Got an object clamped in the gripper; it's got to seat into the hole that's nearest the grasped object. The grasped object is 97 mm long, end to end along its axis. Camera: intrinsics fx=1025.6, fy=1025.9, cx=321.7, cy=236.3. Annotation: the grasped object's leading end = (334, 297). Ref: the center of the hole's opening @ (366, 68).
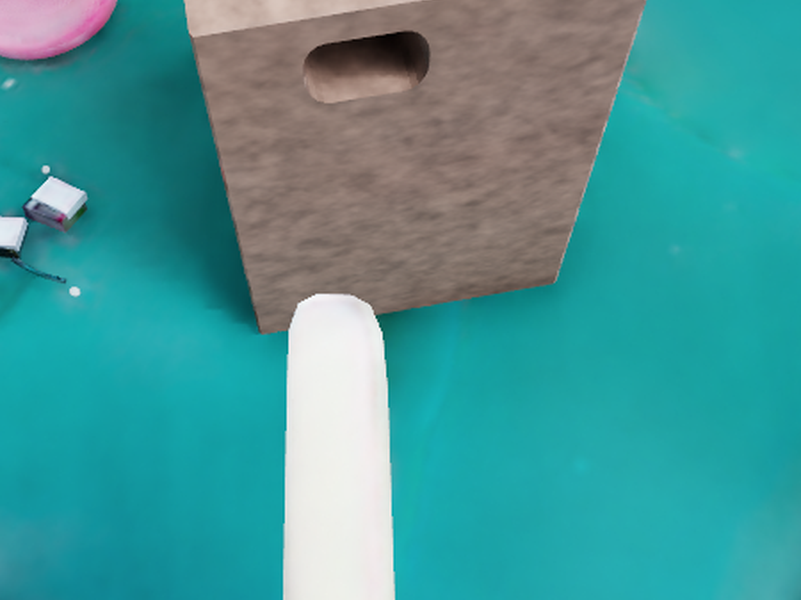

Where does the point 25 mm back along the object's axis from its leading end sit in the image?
(334, 542)

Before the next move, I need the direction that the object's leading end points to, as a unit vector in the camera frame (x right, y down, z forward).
[0.00, -0.94, 0.34]

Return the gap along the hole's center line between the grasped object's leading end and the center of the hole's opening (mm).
28.3 mm

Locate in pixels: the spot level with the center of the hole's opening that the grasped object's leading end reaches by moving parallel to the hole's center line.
(293, 90)

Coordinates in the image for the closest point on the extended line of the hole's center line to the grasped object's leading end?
(418, 274)

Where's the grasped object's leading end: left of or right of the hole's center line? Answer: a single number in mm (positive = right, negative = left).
-9.2

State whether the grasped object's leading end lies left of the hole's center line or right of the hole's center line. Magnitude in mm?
left, 9.2 mm

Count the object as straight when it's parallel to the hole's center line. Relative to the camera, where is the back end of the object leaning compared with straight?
Away from the camera

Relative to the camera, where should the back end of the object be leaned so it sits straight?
Toward the camera

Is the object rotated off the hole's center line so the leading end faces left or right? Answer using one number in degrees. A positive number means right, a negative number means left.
11

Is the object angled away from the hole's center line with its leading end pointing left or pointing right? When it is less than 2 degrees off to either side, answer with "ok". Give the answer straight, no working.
right

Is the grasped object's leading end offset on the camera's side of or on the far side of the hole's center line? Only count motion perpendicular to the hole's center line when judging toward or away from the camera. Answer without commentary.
far side
